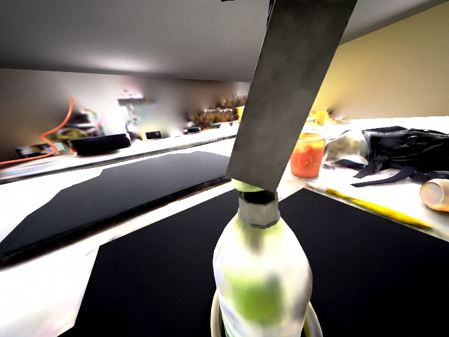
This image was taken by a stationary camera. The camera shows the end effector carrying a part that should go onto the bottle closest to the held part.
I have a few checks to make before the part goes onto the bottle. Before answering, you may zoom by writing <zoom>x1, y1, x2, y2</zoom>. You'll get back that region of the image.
<zoom>210, 150, 310, 250</zoom>
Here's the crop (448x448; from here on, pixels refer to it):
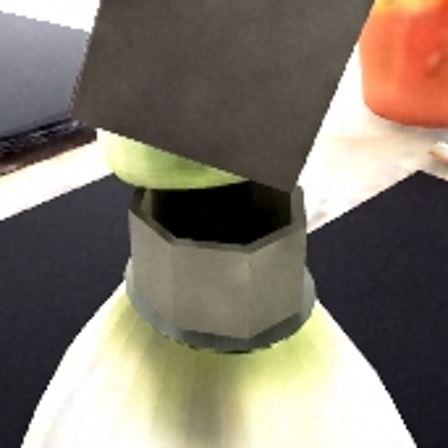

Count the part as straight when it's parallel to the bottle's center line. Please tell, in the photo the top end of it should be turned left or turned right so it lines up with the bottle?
right

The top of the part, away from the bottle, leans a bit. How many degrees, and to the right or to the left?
10° to the left

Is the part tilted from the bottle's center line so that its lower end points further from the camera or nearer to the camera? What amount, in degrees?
11 degrees nearer

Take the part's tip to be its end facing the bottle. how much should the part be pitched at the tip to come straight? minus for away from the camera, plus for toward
-11°

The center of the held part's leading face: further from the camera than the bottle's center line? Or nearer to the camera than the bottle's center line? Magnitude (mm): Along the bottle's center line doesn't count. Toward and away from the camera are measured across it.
2.8 mm further

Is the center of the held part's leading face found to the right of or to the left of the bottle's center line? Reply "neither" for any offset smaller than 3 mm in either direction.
neither

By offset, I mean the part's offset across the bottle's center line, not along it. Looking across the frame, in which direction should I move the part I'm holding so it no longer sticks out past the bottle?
To the right.
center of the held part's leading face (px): x=210, y=153
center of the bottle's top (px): x=217, y=198
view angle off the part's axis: 73 degrees
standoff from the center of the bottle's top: 5.2 mm
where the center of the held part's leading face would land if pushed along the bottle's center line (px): x=210, y=187
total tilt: 15 degrees
